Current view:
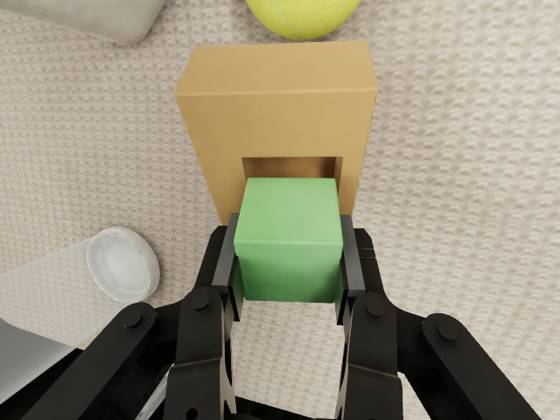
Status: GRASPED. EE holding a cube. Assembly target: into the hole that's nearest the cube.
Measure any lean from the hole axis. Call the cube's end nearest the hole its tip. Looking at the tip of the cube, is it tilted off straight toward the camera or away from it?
Away

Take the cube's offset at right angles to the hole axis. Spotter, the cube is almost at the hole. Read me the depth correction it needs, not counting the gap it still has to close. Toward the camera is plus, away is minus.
+4.1 mm
